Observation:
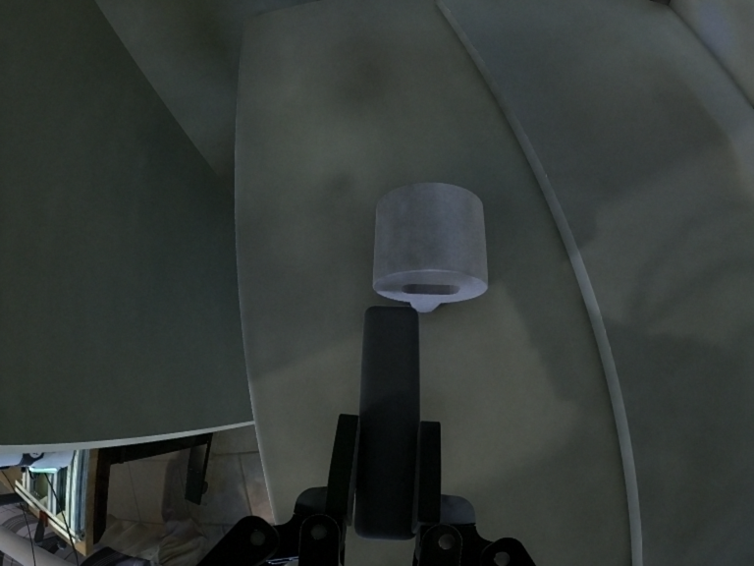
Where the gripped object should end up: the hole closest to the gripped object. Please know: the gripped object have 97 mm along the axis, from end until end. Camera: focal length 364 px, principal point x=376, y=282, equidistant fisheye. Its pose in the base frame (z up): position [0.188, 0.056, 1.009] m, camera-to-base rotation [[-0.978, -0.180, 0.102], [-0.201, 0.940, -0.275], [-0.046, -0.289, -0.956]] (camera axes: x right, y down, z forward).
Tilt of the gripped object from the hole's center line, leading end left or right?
left
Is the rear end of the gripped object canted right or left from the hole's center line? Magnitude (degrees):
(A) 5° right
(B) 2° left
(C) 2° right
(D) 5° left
C
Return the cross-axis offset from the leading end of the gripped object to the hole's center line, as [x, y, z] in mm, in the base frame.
[-16.9, -2.7, -0.1]
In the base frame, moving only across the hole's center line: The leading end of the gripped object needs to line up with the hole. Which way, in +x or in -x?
-x
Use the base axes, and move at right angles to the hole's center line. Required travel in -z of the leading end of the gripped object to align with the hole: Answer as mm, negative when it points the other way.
0.1
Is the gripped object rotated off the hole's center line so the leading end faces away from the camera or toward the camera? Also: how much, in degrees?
away, 12°
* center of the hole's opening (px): x=430, y=289
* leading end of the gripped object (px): x=391, y=308
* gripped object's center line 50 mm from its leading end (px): x=389, y=423
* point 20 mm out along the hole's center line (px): x=430, y=334
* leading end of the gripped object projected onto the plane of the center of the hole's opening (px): x=392, y=288
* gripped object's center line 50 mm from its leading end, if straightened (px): x=387, y=423
